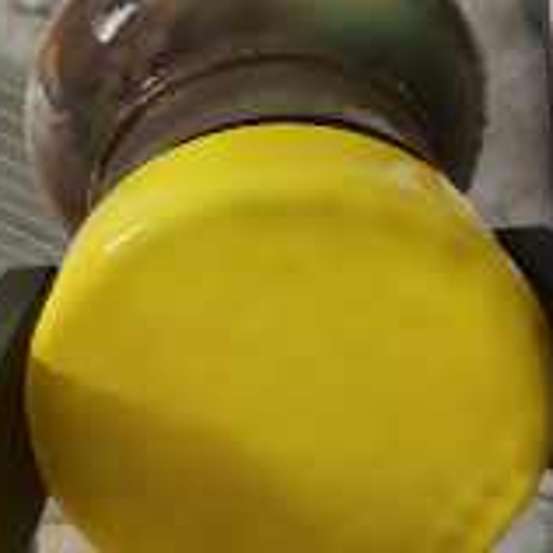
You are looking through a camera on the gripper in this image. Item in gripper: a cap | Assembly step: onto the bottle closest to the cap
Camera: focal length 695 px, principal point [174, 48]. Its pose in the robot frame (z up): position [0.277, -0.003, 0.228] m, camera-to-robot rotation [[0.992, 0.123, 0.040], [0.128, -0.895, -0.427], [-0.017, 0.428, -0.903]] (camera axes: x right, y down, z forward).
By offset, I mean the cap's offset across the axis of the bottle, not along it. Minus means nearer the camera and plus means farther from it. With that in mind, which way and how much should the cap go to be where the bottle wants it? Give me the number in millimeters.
-3.1 mm

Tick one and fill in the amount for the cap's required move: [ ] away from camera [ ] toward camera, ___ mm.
Toward camera, 3.1 mm

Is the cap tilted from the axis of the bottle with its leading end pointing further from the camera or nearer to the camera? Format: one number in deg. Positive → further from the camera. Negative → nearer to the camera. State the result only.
10.3

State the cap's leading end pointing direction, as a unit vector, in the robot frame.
[0.06, -0.17, -0.98]

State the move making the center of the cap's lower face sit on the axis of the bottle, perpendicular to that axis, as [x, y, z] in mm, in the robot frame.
[-0.1, 3.3, 0.0]

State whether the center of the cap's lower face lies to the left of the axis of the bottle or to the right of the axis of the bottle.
left

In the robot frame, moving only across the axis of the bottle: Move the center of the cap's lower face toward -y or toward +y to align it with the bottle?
+y
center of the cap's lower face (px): [277, 335]
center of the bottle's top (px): [275, 277]
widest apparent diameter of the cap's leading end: 459 px
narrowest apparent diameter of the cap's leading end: 391 px
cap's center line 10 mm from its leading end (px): [285, 395]
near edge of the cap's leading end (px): [244, 122]
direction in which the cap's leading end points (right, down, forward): [0.05, -0.26, 0.96]
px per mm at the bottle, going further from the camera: 5.8
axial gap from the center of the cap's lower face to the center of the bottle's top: 6.5 mm
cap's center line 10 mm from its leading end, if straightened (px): [287, 407]
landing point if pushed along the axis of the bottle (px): [271, 296]
